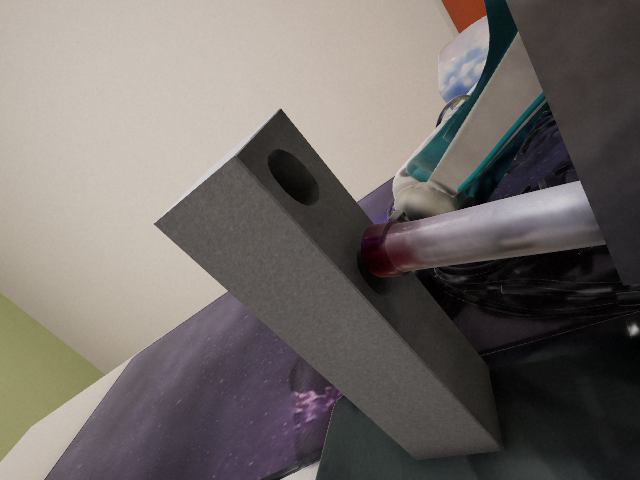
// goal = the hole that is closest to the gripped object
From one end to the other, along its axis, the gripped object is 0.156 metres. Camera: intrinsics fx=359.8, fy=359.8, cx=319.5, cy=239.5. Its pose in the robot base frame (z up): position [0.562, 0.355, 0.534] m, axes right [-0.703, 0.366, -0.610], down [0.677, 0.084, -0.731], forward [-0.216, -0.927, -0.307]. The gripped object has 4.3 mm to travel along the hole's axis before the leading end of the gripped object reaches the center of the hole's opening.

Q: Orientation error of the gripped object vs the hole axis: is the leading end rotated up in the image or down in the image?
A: up
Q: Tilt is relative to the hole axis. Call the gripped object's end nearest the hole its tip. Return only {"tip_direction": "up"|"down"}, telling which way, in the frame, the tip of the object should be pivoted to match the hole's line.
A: {"tip_direction": "down"}
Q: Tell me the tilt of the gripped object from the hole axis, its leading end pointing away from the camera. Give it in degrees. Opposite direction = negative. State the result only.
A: 8
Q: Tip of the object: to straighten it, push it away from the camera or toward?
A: Toward
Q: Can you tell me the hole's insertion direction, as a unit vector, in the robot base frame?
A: [0.71, -0.71, 0.00]
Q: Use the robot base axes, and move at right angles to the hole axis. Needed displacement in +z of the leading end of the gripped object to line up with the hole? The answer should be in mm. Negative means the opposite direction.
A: -5.4
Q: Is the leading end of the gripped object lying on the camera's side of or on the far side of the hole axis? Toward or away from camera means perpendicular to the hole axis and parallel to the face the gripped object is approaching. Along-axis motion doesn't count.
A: camera's side
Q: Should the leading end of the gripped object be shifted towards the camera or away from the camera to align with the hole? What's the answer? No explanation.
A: away
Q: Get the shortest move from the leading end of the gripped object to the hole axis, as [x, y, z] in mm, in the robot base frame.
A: [-0.3, -0.3, -5.4]
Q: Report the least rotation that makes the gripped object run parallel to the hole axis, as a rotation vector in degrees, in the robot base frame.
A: [6, 6, 14]
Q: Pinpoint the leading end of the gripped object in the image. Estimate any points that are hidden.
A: [377, 251]
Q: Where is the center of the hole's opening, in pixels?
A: [375, 270]
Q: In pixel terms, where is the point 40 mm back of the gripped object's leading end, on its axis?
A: [552, 221]
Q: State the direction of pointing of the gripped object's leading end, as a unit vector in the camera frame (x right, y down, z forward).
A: [-0.76, 0.17, 0.63]
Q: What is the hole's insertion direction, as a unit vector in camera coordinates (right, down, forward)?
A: [-0.76, 0.42, 0.50]
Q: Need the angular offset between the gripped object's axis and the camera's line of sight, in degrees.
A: 59°
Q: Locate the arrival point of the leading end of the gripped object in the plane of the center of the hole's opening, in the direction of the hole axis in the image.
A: [364, 257]
